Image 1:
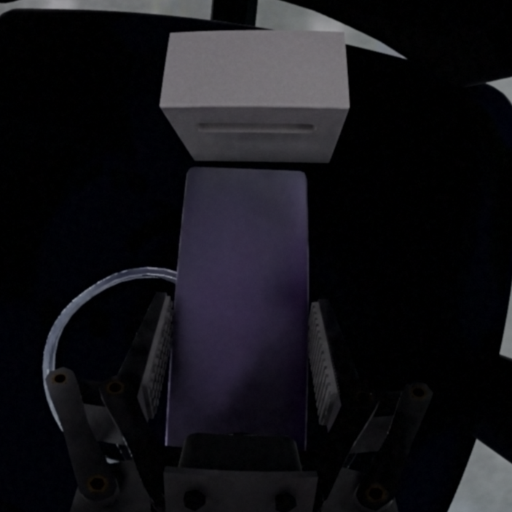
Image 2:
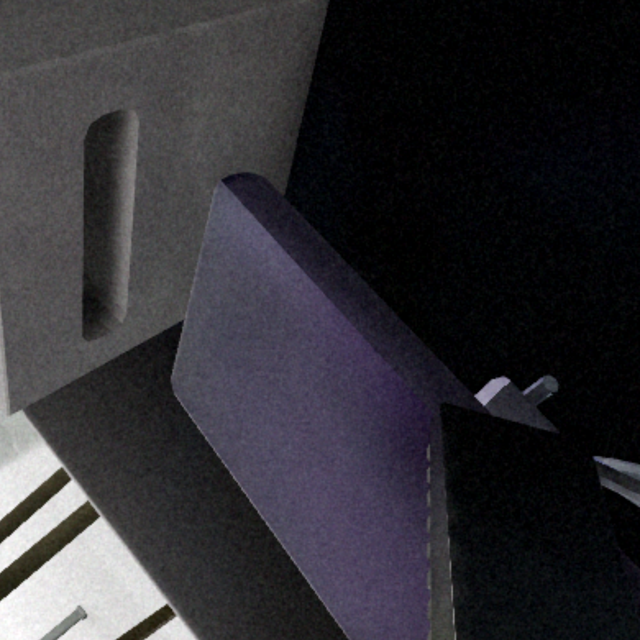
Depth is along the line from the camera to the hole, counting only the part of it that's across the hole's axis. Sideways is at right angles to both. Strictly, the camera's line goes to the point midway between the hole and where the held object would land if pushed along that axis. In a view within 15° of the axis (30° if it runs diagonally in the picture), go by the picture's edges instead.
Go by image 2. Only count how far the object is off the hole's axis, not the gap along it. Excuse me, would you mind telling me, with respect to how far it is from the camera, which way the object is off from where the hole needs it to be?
Too far from the camera
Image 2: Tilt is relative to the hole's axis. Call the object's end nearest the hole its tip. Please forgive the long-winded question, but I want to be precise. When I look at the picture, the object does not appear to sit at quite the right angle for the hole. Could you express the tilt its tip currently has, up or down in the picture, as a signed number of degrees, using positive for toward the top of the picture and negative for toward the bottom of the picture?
+8°
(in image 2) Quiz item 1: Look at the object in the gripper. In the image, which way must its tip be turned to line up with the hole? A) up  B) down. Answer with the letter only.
B
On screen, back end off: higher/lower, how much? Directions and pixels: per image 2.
Lower, 8°
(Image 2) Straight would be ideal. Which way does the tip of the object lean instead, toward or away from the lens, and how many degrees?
Away from the lens, 7°
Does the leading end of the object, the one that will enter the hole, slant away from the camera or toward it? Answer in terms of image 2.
away
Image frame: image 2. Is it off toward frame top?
Yes
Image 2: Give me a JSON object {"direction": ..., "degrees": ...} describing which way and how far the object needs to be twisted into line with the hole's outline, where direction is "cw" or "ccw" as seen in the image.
{"direction": "ccw", "degrees": 5}
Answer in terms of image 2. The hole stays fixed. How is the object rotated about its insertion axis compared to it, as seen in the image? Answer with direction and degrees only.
clockwise 5 degrees
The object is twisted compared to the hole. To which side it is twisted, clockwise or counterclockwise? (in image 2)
Clockwise
